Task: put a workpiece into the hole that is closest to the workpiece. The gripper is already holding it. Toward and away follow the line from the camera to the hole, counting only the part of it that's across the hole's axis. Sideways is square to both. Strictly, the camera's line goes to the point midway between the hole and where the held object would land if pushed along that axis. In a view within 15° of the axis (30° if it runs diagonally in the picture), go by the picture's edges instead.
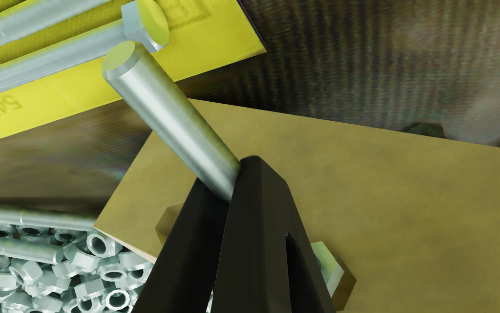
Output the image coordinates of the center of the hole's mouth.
[326, 285]
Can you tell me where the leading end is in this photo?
[315, 278]
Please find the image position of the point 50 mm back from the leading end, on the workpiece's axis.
[207, 156]
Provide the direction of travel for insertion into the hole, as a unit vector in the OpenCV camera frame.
[0.51, 0.52, 0.69]
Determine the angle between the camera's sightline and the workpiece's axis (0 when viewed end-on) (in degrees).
34°
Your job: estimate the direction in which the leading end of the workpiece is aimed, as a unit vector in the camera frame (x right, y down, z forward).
[0.46, 0.58, 0.67]
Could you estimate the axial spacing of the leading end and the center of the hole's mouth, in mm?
5 mm
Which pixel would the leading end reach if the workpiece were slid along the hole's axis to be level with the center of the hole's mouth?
[325, 286]
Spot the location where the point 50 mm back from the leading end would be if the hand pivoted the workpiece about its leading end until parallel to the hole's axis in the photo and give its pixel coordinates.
[194, 174]
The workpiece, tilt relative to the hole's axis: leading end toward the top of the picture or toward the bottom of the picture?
down
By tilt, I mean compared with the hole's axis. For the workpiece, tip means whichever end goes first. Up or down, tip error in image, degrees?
Down 4°
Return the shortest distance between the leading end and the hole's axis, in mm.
0 mm
